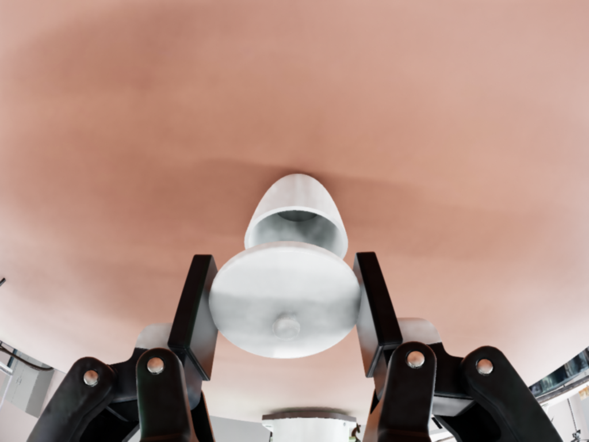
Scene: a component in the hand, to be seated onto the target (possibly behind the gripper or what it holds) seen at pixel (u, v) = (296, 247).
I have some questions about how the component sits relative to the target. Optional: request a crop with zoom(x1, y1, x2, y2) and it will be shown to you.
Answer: zoom(140, 140, 400, 400)
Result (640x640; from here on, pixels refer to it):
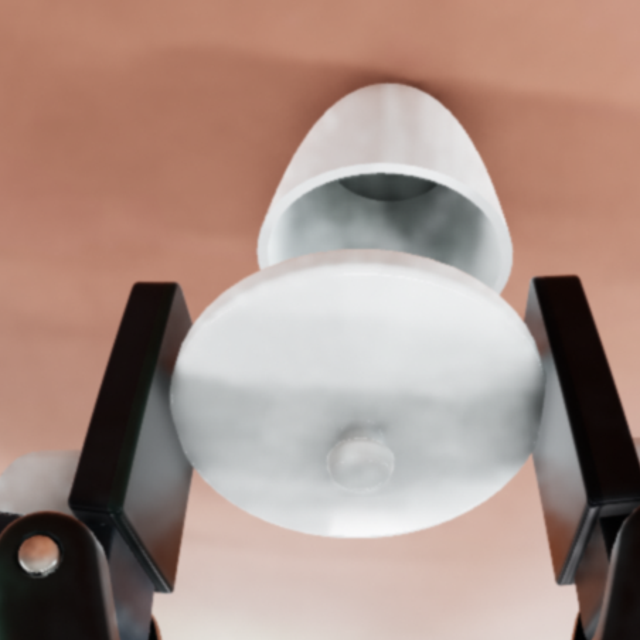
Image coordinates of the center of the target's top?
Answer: (385, 264)
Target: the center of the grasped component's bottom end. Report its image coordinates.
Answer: (358, 405)
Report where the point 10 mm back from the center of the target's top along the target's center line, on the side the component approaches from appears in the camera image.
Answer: (383, 310)
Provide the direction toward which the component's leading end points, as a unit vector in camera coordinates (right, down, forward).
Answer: [-0.04, -0.45, 0.89]
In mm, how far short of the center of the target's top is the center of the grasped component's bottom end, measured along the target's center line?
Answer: 29.4 mm
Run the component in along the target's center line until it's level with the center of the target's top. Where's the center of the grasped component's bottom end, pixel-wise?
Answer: (367, 254)
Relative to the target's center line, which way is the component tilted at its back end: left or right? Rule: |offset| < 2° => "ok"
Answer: Right
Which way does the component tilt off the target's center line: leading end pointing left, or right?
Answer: Left
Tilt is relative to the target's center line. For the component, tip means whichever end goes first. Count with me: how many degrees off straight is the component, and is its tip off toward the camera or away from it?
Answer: 14 degrees, away from the camera.
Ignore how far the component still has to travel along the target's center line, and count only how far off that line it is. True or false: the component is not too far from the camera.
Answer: True
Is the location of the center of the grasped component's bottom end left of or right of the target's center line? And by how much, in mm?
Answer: Left, 2.9 mm
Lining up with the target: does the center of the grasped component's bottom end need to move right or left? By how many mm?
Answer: Right, 2.9 mm
